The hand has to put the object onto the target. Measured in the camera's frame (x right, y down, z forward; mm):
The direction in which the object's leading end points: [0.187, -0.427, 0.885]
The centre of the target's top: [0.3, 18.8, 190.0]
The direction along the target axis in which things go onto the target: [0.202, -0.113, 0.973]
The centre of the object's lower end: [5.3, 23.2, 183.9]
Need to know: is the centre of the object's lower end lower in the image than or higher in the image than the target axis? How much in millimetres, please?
3.7 mm lower
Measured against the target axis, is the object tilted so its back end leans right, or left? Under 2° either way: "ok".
ok
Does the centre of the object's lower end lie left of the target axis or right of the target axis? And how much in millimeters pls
6.2 mm right
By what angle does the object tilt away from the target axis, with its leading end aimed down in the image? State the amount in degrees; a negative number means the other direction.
-19
